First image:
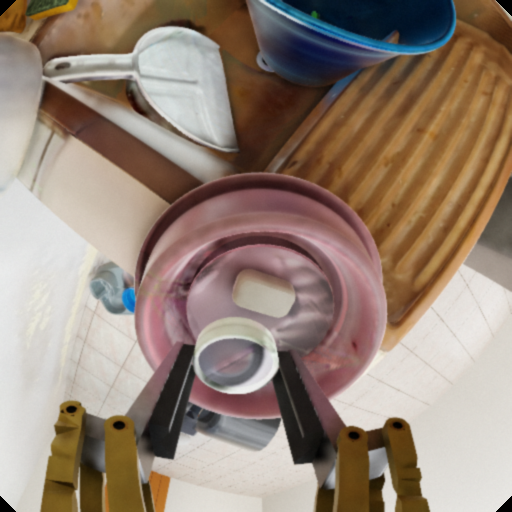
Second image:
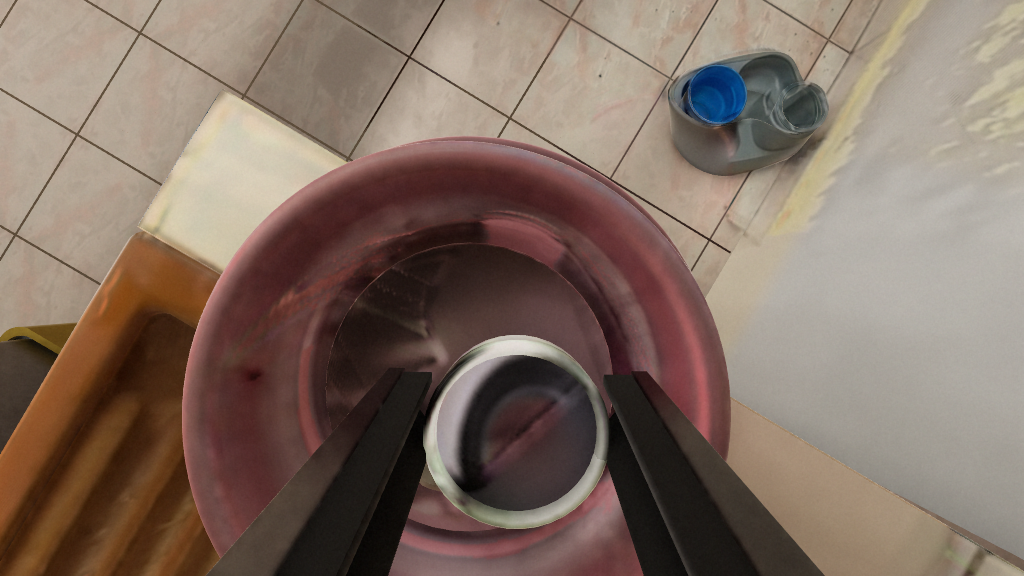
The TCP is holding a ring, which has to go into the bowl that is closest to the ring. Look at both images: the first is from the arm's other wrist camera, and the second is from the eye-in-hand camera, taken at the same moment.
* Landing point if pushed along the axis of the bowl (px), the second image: [515, 413]
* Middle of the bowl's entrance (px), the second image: [459, 409]
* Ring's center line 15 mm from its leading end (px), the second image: [516, 435]
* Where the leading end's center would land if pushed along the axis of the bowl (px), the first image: [236, 347]
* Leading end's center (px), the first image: [236, 349]
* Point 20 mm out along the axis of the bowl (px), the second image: [450, 433]
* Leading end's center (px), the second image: [516, 415]
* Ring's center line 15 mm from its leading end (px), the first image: [235, 366]
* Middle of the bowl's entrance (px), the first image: [263, 351]
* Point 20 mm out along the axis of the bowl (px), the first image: [265, 374]
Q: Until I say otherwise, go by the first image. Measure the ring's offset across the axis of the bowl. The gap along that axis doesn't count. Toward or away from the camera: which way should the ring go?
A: Away from the camera
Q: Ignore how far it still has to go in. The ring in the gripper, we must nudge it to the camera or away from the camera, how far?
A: Away from the camera, 3.0 mm.
